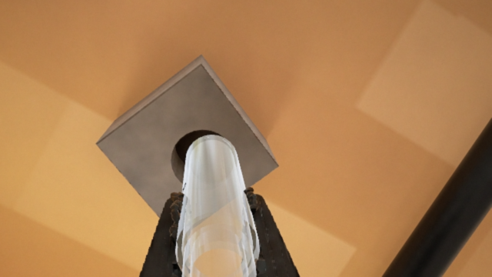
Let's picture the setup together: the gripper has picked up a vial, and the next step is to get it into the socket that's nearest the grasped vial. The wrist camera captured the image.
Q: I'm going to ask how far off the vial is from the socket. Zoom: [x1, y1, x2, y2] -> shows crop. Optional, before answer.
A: [120, 110, 280, 270]
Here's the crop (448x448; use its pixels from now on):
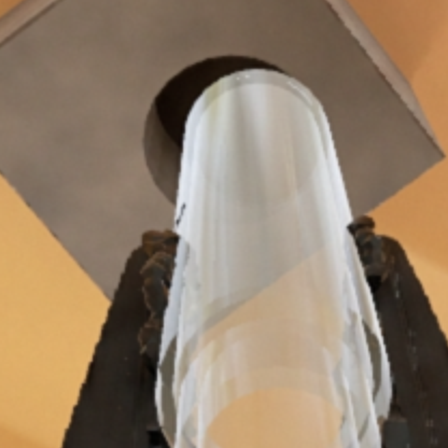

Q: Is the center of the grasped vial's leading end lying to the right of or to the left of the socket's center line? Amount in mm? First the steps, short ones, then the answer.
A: Leading end at [257, 137], socket at [232, 141]
Gap along the axis ≈ 0.2 mm
Pushed straight in, it lands at [257, 136]
Its miss has a component of 24.9 px to the right
Scale that way ≈ 8.47 px/mm
Offset = 24.9 / 8.47 = 2.9 mm
Answer: Right, 2.9 mm

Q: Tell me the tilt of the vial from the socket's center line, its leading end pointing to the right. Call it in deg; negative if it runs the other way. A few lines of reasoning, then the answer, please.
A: Leading end at [257, 137]
50 mm back along its center line: [267, 299]
If it were straight, that would be at [266, 301]
The difference has a component of 1.1 px to the right
At about 11.87 px/mm, that's 1.1 / 11.87 = 0.1 mm
Its back end leans asin(0.1 / 50) = 0° that way
Answer: 0

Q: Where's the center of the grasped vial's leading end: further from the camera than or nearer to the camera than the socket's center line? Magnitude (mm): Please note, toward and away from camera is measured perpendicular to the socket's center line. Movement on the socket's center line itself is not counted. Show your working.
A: Leading end at [257, 137], socket at [232, 141]
Gap along the axis ≈ 0.2 mm
Pushed straight in, it lands at [257, 136]
Its miss has a component of 4.0 px nearer to the camera
Scale that way ≈ 8.11 px/mm
Offset = 4.0 / 8.11 = 0.5 mm
Answer: Nearer, 0.5 mm
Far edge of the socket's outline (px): [234, 225]
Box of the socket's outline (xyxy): [142, 54, 321, 225]
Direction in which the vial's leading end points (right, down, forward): [-0.08, -0.23, 0.97]
